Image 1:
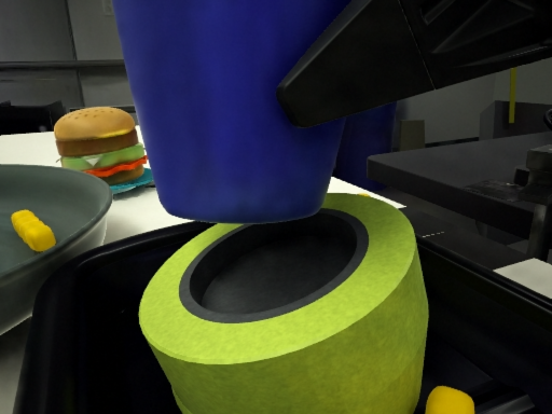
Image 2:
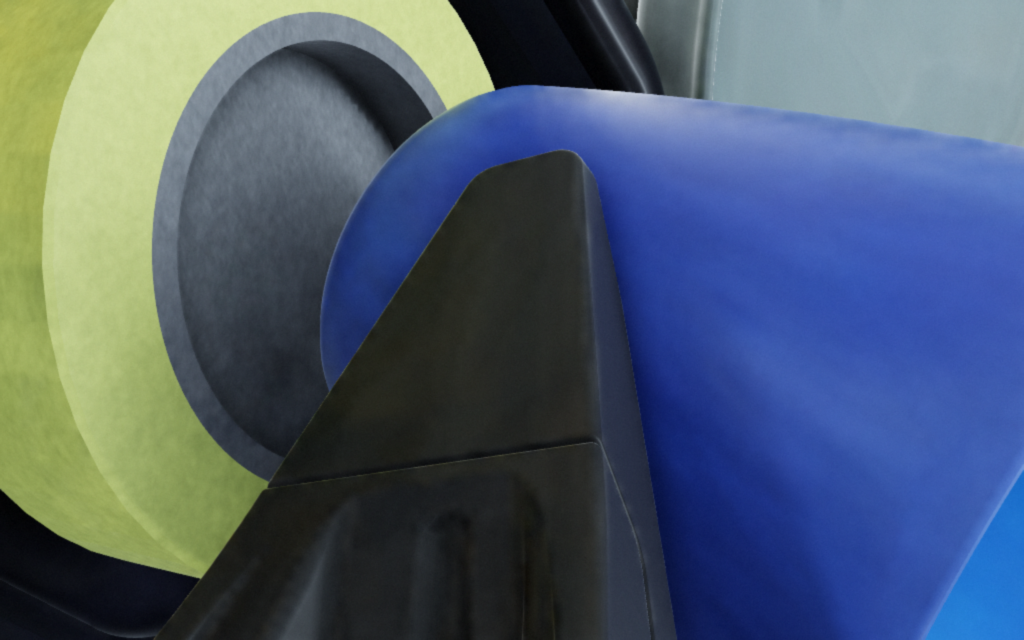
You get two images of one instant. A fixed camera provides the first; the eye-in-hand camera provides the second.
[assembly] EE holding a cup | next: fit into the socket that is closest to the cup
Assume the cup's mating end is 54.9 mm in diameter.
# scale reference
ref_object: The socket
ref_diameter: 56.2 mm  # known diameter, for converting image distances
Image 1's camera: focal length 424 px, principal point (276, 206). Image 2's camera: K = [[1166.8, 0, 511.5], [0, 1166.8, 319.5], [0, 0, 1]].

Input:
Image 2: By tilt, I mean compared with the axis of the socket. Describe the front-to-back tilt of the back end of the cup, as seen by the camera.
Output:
Leaning toward the camera

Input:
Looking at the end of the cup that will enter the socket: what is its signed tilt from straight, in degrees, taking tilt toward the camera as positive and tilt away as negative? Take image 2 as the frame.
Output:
-7.8°

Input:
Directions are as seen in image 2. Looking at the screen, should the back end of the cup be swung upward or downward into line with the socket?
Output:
upward

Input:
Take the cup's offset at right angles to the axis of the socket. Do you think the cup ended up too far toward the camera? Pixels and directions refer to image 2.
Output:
No

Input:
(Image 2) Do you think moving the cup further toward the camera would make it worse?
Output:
No

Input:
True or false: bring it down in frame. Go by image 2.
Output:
False
